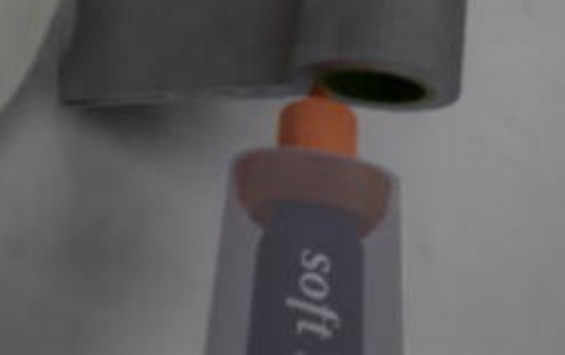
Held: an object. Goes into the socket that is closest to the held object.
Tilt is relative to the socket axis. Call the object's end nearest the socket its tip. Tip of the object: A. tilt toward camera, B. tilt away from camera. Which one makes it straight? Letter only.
A
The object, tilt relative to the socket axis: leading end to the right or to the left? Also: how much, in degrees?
left, 4°
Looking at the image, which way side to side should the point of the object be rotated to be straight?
Right
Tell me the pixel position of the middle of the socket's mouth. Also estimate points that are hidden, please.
[374, 87]
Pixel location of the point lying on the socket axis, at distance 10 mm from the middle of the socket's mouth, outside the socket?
[367, 152]
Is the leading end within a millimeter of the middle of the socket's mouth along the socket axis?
yes
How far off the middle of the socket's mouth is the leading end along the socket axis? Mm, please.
1 mm
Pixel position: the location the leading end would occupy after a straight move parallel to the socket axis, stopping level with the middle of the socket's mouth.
[320, 81]
